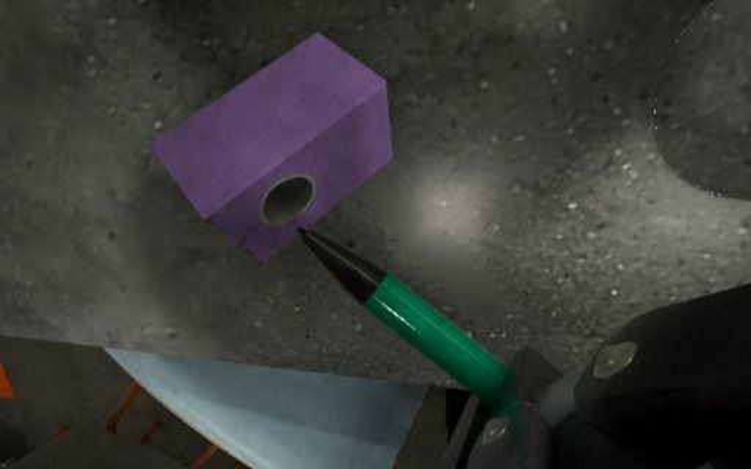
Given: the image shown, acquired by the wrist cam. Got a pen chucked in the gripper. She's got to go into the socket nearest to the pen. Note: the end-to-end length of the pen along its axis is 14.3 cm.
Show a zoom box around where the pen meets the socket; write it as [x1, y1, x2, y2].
[180, 150, 380, 350]
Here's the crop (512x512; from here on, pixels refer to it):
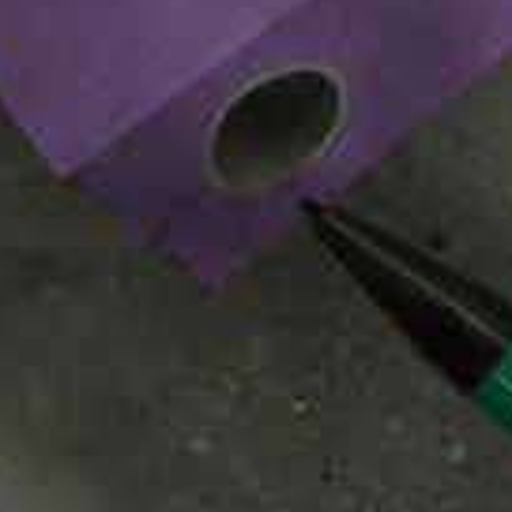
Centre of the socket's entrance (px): (277, 129)
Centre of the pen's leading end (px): (301, 201)
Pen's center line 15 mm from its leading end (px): (423, 296)
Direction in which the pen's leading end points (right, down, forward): [-0.79, -0.61, 0.04]
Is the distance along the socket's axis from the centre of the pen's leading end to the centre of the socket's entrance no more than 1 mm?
No
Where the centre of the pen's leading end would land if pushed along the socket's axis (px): (256, 149)
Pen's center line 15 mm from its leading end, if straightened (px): (396, 309)
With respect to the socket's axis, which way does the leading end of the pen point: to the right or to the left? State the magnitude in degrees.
Left, 10 deg
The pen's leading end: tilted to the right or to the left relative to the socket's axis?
Left
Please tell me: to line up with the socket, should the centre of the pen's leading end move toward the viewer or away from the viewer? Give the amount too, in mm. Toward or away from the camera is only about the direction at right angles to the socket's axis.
Toward, 0.4 mm
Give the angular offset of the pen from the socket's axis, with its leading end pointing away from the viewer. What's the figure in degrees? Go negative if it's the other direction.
-17
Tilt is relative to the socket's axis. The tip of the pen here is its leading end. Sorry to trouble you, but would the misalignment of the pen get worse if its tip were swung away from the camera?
No
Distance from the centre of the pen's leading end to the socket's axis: 2.9 mm
